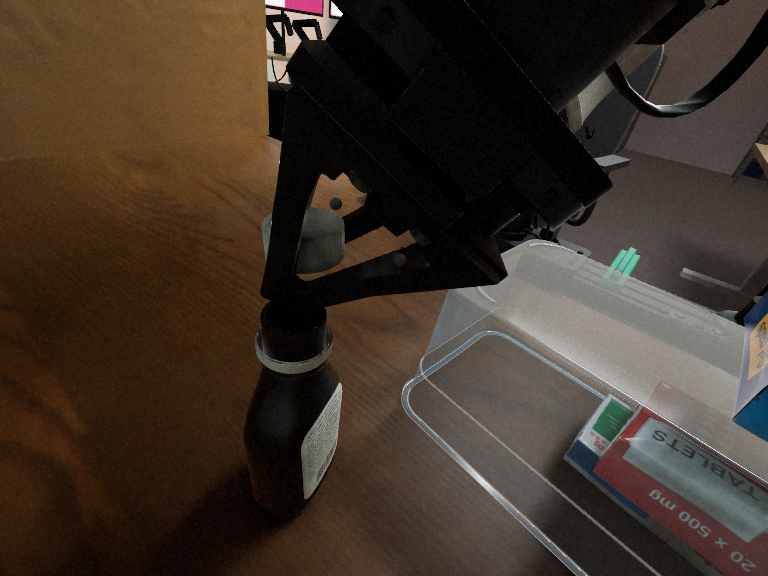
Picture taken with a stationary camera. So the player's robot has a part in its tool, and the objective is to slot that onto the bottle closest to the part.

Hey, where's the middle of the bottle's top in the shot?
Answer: (294,312)
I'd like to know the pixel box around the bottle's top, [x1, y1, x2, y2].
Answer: [260, 293, 326, 334]
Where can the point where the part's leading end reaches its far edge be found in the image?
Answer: (305,236)
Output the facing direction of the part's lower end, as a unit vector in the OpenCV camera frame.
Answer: [-0.06, 0.83, 0.55]
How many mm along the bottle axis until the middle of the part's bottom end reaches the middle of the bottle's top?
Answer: 16.8 mm
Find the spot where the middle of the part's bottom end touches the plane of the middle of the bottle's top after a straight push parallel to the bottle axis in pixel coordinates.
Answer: (305,288)
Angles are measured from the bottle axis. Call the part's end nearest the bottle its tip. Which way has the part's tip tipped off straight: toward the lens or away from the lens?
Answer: Toward the lens, by 2°.
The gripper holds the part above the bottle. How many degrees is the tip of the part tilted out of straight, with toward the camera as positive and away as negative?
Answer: +2°
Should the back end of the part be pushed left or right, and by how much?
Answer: Right, 4°
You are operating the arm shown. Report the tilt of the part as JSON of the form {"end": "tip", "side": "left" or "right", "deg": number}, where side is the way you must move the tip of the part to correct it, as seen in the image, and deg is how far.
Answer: {"end": "tip", "side": "left", "deg": 4}
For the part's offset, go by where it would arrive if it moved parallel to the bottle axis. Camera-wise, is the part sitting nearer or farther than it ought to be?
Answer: farther
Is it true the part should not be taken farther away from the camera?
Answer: Yes
